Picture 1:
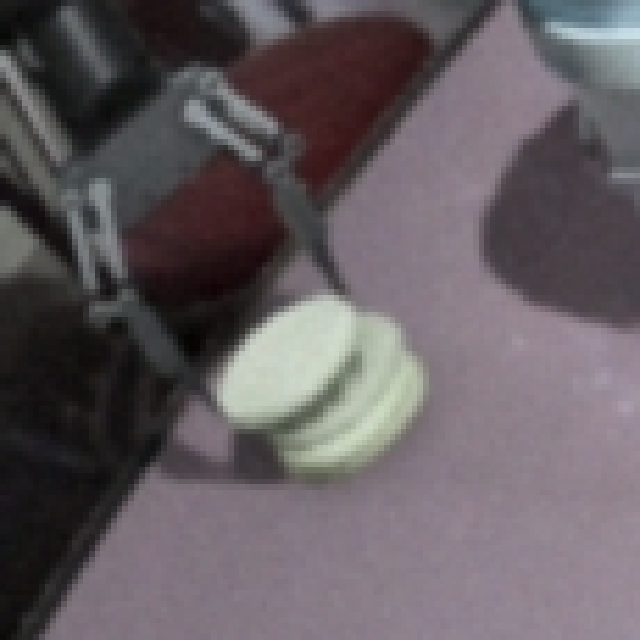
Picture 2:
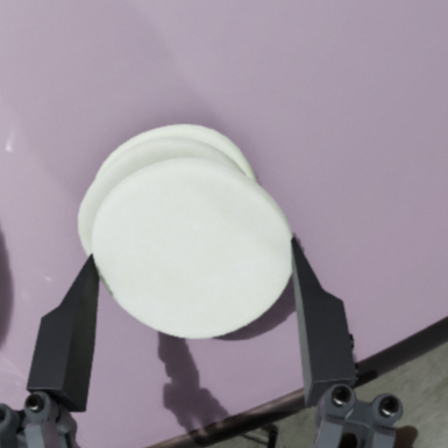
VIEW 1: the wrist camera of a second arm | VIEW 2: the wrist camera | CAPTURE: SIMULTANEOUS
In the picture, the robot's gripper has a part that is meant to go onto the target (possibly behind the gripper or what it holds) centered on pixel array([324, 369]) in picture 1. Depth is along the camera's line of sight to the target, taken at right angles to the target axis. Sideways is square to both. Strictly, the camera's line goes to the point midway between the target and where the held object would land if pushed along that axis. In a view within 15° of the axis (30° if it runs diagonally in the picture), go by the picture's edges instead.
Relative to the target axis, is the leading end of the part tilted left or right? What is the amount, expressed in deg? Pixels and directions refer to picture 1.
2° right
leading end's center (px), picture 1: (292, 368)
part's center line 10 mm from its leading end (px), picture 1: (280, 351)
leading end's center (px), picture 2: (192, 249)
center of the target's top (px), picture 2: (165, 235)
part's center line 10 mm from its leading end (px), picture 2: (191, 263)
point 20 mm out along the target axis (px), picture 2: (157, 259)
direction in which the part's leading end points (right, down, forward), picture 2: [0.11, -0.49, 0.86]
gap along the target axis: 8.6 mm
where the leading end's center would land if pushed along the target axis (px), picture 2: (194, 239)
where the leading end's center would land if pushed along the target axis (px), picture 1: (302, 383)
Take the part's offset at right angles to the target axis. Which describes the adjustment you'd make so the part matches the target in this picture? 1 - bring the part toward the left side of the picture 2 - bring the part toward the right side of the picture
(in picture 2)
1
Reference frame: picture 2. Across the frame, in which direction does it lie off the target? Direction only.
right
